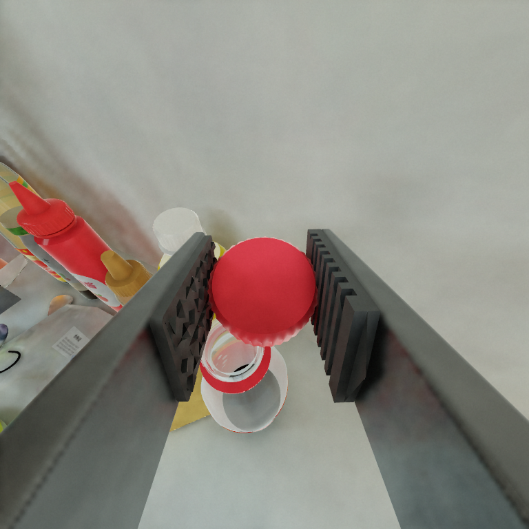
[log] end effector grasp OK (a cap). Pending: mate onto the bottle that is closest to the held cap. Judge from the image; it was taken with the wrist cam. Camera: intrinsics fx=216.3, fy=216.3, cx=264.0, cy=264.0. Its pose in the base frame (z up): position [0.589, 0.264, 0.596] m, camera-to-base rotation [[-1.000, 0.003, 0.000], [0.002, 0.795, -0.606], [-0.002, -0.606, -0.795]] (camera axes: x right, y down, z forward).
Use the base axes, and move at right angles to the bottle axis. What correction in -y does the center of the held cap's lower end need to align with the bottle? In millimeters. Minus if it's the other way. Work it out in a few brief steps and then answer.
Move right ≈ -14.2 mm, along [-0.98, -0.21, 0.00]
Move away from the camera ≈ -3.9 mm, along [0.21, -0.98, 0.00]
y: -14.2 × -0.21 + -3.9 × -0.98 = 6.8 mm
Answer: -6.8
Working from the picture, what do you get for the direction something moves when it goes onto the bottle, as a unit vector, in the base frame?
[0.00, 0.00, -1.00]
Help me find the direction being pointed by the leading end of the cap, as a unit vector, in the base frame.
[-0.01, -0.20, -0.98]
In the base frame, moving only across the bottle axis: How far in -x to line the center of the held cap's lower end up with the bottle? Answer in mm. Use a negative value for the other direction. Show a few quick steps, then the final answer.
Move right ≈ -14.2 mm, along [-0.98, -0.21, 0.00]
Move away from the camera ≈ -3.9 mm, along [0.21, -0.98, 0.00]
x: -14.2 × -0.98 + -3.9 × 0.21 = 13.1 mm
Answer: -13.1
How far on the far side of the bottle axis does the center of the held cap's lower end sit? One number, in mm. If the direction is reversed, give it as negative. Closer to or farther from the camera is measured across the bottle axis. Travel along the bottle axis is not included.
3.9
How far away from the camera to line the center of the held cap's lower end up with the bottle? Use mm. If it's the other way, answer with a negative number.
-3.9
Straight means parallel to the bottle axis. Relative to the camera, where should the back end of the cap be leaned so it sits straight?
Away from the camera
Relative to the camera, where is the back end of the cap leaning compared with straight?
Toward the camera
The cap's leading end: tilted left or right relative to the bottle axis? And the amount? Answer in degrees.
3° right
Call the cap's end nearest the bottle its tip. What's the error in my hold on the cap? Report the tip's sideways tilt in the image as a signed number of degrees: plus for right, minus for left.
3°
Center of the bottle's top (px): [231, 342]
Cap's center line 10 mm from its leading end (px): [263, 288]
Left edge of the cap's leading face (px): [218, 308]
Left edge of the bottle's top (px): [198, 349]
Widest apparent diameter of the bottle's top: 67 px
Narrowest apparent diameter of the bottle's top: 61 px
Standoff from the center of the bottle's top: 22.8 mm
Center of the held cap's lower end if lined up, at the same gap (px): [222, 318]
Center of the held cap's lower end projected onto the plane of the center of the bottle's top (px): [264, 325]
